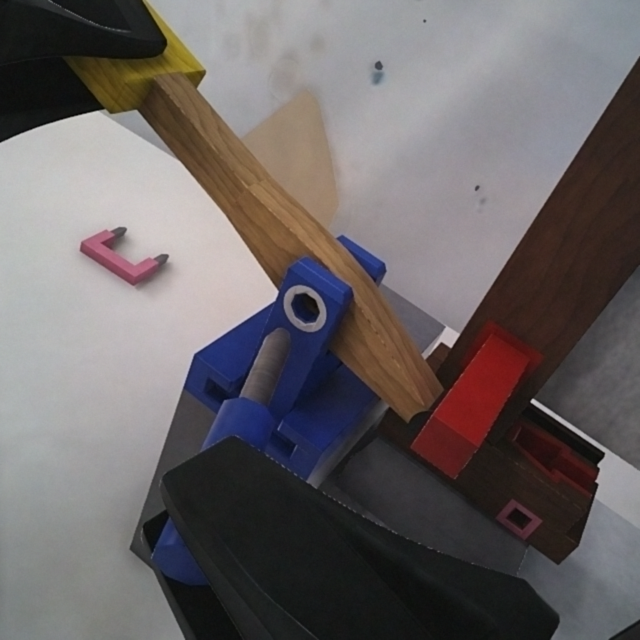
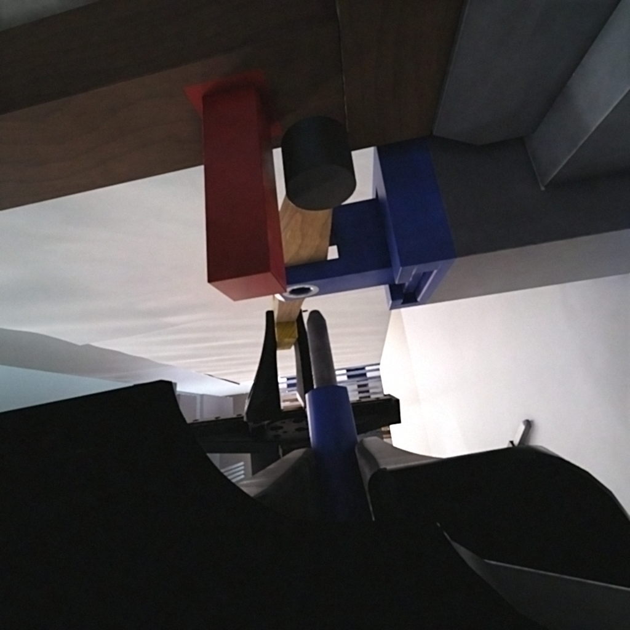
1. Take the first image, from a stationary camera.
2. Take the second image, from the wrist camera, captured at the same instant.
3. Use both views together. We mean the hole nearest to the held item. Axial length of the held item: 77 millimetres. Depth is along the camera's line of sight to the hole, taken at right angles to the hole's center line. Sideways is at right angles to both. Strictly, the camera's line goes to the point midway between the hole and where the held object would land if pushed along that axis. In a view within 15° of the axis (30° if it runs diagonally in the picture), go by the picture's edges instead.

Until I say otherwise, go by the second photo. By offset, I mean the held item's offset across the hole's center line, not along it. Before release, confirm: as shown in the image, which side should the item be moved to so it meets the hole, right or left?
Left
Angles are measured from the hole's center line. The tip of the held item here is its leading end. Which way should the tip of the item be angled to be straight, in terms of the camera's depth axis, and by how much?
Toward the camera, 21°
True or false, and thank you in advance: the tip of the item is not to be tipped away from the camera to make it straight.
True
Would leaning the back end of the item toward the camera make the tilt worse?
Yes
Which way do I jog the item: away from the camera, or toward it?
away
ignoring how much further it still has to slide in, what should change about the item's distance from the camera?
make it farther
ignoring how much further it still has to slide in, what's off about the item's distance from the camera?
it's too close
